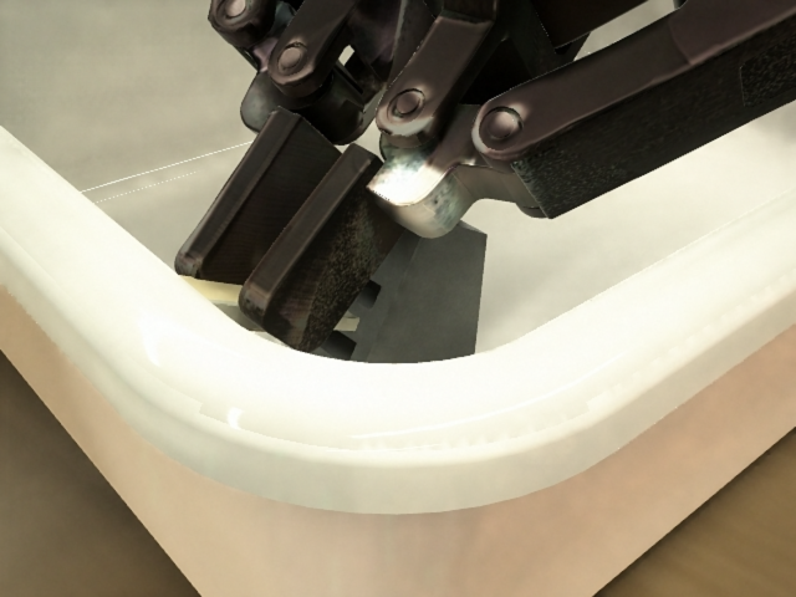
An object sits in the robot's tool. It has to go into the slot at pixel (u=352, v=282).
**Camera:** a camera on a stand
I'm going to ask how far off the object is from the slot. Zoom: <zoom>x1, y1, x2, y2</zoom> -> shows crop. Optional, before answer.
<zoom>130, 150, 460, 480</zoom>
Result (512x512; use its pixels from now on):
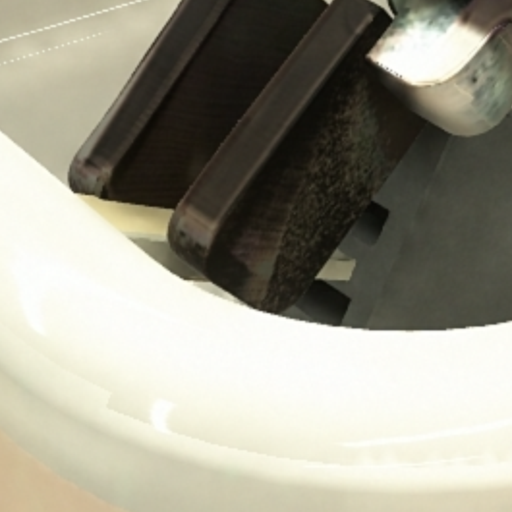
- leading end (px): [321, 253]
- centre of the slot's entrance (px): [345, 205]
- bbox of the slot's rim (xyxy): [305, 171, 387, 245]
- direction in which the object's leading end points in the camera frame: [0.52, 0.07, 0.85]
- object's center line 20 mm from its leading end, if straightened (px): [215, 239]
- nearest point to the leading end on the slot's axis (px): [308, 199]
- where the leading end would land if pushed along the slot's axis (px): [358, 258]

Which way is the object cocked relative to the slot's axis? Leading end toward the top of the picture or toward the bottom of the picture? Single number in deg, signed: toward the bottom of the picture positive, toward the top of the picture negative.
-1

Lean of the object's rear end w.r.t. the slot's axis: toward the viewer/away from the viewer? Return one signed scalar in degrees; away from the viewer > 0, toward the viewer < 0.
-8

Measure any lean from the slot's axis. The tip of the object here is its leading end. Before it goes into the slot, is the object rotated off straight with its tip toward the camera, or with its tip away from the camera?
It's rotated with its tip away from the camera.

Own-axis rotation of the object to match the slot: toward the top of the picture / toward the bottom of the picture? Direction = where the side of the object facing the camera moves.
down

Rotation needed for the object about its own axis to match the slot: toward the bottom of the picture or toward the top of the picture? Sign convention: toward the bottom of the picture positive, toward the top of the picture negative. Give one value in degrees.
3

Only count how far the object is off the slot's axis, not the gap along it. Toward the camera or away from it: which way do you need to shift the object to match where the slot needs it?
Away
